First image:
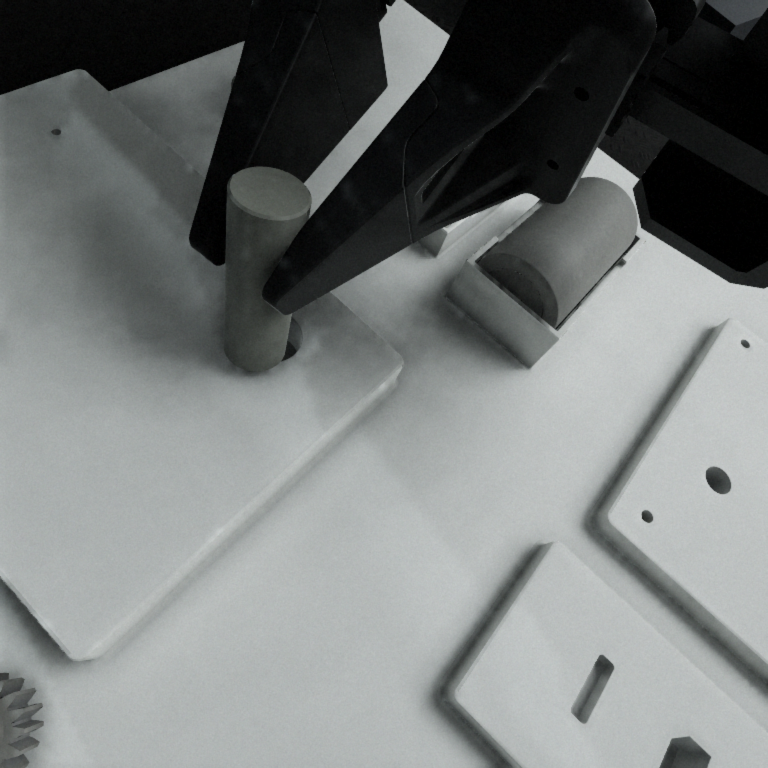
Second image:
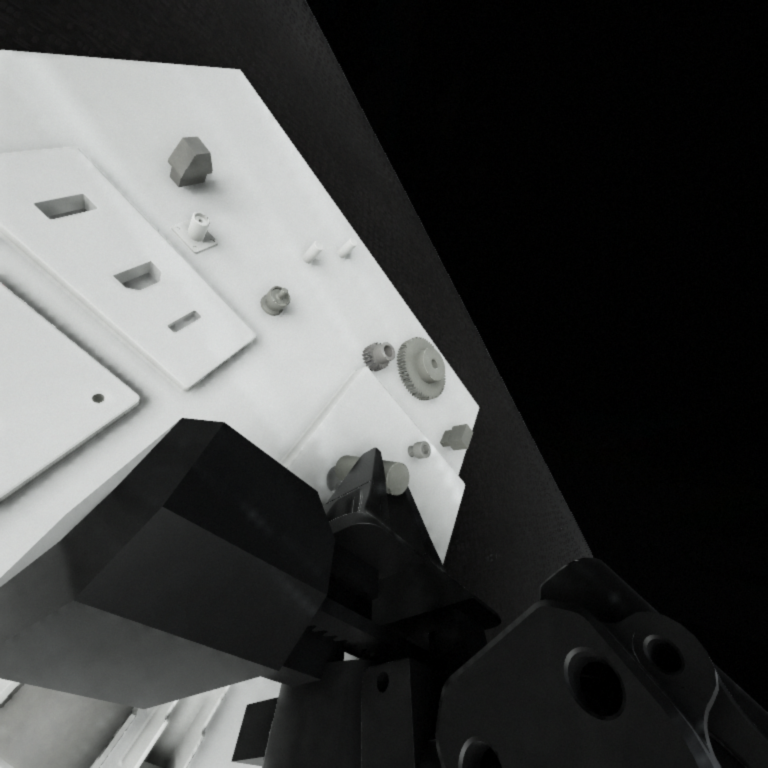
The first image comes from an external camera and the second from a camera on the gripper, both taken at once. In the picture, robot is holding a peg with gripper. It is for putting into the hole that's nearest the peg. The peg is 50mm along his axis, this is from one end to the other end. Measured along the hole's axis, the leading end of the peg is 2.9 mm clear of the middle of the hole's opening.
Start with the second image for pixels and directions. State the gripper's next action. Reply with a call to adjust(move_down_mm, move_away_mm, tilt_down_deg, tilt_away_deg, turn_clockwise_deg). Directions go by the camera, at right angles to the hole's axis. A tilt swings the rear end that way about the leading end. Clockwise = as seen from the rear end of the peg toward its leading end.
adjust(6.5, -3.7, -9, 2, 0)

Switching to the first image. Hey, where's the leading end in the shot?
[254, 348]

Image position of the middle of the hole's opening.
[271, 335]

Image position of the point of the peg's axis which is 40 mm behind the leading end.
[266, 229]

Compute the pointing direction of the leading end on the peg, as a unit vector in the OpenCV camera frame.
[-0.26, 0.56, 0.79]

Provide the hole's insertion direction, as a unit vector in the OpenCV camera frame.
[-0.22, 0.44, 0.87]

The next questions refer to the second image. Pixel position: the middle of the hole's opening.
[338, 479]

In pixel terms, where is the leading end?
[345, 468]

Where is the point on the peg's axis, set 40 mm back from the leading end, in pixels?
[386, 476]

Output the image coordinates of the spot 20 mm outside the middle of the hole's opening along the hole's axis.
[357, 478]

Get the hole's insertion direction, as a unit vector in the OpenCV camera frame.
[-0.67, 0.25, 0.70]

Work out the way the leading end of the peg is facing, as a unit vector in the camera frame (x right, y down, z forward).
[-0.65, 0.11, 0.75]

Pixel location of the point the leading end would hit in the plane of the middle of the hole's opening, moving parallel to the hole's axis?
[343, 468]

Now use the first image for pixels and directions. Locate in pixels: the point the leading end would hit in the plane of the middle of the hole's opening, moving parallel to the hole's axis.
[254, 353]
